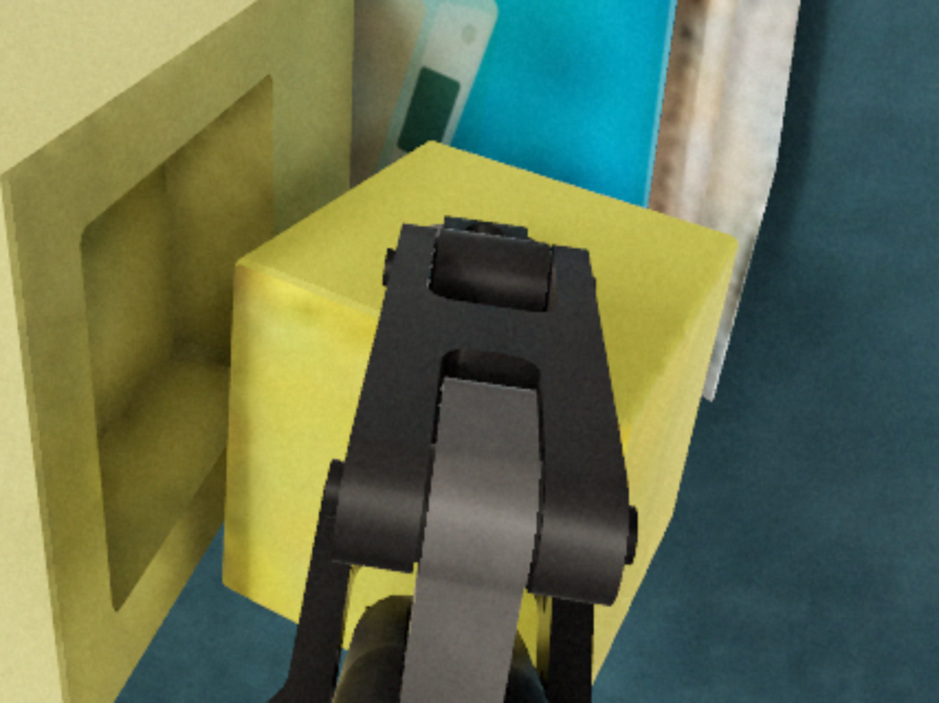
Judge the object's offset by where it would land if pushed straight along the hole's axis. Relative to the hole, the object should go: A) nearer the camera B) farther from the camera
A
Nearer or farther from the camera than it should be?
farther
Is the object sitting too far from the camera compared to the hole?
Yes
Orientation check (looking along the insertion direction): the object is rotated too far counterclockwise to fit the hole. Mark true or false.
False
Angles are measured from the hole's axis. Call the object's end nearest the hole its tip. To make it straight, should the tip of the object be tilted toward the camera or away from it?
The tip should be tilted 9° toward the camera.
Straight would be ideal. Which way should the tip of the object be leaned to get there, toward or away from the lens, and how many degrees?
Toward the lens, 9°
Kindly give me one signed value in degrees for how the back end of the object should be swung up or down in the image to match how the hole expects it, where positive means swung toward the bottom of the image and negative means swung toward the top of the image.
-10°
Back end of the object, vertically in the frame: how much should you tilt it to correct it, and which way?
10°, up
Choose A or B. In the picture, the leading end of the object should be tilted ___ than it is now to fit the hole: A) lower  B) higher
A
